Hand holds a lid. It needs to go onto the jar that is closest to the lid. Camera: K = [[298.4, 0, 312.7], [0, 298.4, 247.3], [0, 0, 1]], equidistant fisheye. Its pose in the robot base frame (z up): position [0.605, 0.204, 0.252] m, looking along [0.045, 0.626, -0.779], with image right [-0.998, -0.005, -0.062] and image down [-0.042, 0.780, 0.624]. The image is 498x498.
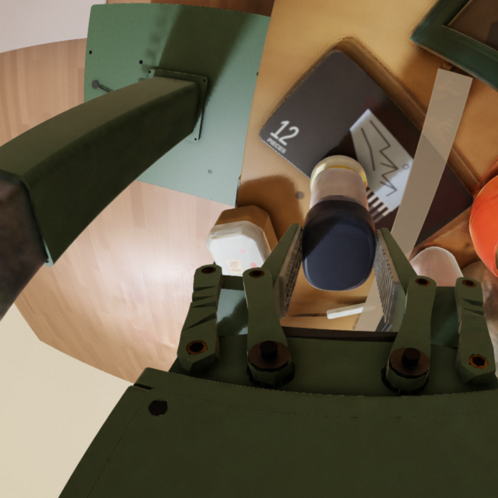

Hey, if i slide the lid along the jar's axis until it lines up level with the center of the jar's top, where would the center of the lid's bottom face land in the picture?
[338, 223]
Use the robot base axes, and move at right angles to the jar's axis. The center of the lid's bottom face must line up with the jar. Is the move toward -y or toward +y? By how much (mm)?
+y, 4 mm
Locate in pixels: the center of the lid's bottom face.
[338, 241]
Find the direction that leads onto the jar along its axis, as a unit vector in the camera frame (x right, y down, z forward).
[0.06, -0.62, 0.78]
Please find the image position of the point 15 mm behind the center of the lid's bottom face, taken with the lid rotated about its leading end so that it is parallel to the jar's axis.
[338, 256]
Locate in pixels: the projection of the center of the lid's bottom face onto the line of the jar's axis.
[339, 246]
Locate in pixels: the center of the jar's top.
[338, 228]
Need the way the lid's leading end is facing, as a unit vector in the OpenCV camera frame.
[0.07, -0.63, 0.77]
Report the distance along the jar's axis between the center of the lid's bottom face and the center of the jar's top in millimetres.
20 mm
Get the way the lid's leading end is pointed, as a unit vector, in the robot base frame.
[-0.01, -0.01, -1.00]
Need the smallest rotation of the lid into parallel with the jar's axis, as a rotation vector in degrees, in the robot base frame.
[0, 0, 0]
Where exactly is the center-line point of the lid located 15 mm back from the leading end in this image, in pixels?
[338, 256]
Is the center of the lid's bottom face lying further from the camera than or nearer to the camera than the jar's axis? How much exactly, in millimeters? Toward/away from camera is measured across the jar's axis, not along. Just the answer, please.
Nearer, 4 mm
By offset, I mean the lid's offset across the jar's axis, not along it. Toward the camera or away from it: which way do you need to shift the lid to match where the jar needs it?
Away
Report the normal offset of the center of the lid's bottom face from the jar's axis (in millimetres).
4 mm
